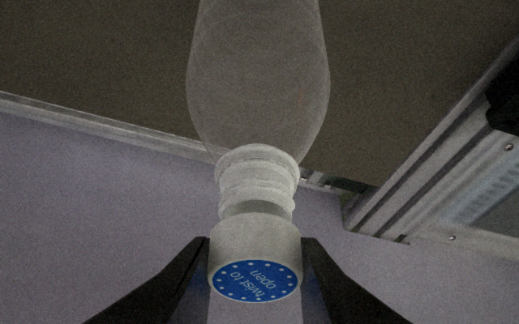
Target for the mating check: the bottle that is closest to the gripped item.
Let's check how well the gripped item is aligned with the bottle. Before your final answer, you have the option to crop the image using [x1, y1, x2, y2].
[190, 164, 350, 324]
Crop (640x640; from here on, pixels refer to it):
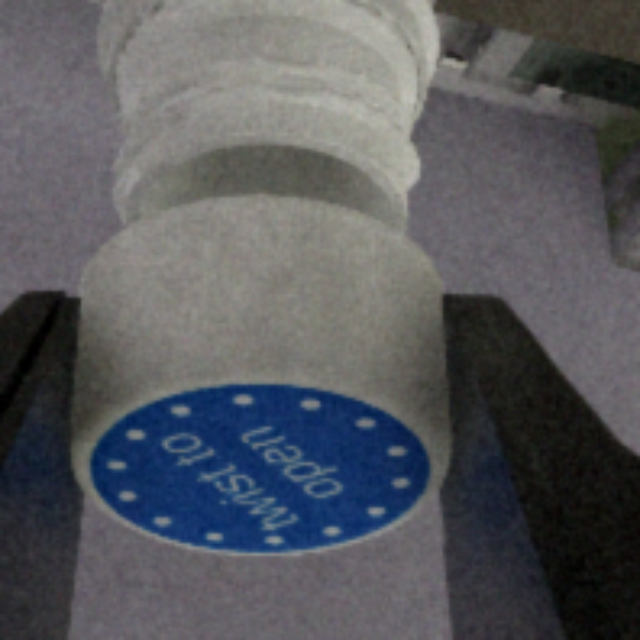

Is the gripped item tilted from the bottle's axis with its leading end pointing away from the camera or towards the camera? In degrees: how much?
away, 1 degree

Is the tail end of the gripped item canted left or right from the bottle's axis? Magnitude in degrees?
0 degrees

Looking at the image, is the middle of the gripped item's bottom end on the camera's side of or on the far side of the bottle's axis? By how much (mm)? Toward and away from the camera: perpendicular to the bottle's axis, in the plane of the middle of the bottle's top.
camera's side, 2 mm

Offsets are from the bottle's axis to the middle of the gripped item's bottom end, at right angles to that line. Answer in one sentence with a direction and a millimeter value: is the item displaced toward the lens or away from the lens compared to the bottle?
It is displaced 2 mm toward the lens.
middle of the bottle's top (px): [265, 223]
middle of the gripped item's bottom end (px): [261, 304]
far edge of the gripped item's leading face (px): [260, 400]
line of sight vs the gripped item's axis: 56 degrees
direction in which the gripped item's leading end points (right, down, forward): [0.00, -0.73, 0.69]
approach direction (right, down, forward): [0.01, -0.74, 0.67]
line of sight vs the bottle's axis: 55 degrees
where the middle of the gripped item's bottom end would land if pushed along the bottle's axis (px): [263, 209]
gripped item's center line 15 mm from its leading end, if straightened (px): [258, 470]
